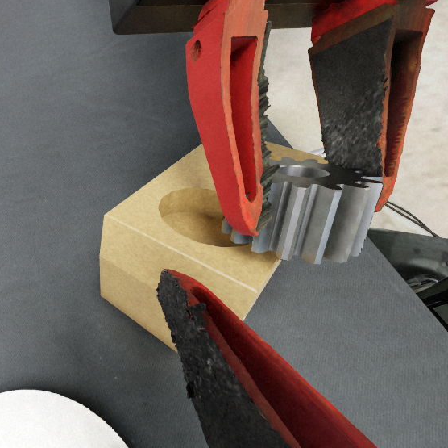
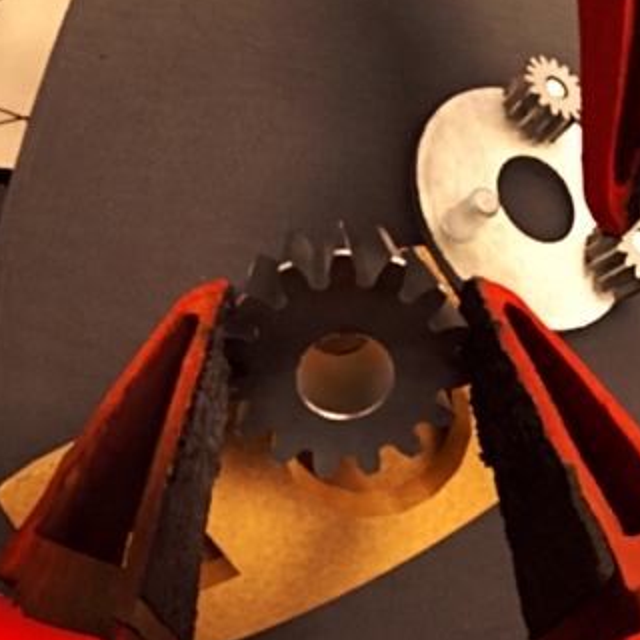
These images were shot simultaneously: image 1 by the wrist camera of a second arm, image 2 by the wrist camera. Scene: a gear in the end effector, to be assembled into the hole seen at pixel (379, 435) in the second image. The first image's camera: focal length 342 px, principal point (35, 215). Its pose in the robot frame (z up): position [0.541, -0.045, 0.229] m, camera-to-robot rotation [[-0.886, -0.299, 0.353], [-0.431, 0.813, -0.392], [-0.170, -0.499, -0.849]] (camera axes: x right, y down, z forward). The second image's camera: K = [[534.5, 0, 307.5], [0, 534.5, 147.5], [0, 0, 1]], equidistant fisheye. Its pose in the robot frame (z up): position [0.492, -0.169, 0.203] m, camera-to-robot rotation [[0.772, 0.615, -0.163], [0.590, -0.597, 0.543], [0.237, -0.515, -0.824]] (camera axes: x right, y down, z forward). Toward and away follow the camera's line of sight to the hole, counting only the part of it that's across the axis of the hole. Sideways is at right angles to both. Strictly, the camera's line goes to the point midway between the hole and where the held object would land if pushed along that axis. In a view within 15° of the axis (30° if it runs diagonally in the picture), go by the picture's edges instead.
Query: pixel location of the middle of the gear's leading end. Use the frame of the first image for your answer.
(284, 235)
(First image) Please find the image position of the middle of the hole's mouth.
(208, 214)
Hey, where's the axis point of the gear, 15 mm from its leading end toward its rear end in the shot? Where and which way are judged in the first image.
(293, 197)
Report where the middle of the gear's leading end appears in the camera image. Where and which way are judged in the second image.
(338, 321)
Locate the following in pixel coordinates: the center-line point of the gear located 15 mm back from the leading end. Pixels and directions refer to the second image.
(342, 352)
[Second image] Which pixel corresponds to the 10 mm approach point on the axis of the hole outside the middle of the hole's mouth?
(386, 449)
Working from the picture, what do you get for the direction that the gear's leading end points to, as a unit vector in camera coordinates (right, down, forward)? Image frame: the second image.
[0.01, -0.06, 1.00]
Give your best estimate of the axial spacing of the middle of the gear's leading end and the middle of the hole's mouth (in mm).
8.5
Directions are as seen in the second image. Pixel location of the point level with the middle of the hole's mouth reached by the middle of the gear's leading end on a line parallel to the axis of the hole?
(335, 316)
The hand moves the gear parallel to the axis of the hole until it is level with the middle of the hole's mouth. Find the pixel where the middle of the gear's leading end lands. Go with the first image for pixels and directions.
(275, 252)
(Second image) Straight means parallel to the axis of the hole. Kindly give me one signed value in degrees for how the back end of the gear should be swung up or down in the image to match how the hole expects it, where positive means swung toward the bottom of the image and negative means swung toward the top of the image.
-15°
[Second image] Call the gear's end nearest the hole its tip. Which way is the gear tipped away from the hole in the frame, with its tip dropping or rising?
rising
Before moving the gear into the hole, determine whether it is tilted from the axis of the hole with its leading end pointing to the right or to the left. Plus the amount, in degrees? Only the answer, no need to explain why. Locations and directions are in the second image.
2° right
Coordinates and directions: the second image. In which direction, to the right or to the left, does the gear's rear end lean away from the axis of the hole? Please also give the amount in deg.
2° left
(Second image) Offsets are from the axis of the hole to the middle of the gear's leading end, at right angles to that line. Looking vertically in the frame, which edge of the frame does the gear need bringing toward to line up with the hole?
The bottom edge
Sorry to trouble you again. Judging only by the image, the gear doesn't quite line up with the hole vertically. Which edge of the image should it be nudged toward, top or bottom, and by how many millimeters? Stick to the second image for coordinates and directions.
Bottom, 27.9 mm
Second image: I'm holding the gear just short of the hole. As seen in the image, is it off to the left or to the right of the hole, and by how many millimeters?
To the left, 10.1 mm
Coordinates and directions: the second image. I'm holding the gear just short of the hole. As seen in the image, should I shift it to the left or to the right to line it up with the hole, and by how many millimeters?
To the right, 10.1 mm
